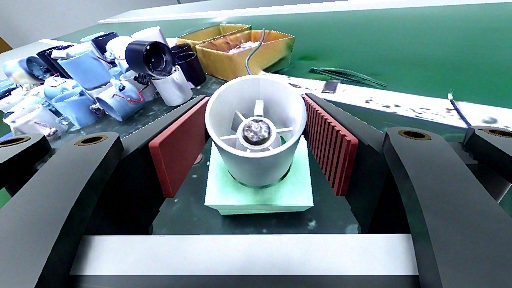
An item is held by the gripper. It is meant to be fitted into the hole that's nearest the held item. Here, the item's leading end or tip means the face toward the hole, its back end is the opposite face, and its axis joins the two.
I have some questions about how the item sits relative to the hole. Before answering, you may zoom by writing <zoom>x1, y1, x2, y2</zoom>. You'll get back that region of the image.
<zoom>180, 80, 330, 230</zoom>
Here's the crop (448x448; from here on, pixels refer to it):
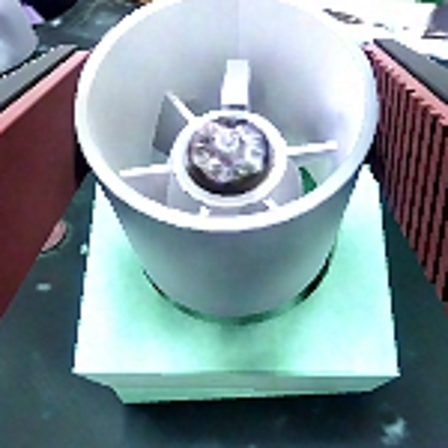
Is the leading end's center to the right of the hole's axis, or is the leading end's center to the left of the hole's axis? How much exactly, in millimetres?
0.6 mm left
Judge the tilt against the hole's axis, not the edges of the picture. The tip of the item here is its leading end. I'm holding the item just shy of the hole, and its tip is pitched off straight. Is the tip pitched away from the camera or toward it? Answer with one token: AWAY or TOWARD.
TOWARD
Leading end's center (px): [232, 216]
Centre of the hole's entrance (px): [235, 222]
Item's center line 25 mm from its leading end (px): [229, 171]
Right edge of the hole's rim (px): [337, 209]
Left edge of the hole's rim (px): [133, 234]
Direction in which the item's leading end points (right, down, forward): [0.03, 0.47, 0.88]
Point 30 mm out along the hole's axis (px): [229, 174]
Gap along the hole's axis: 3.5 mm
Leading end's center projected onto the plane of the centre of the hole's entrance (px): [233, 221]
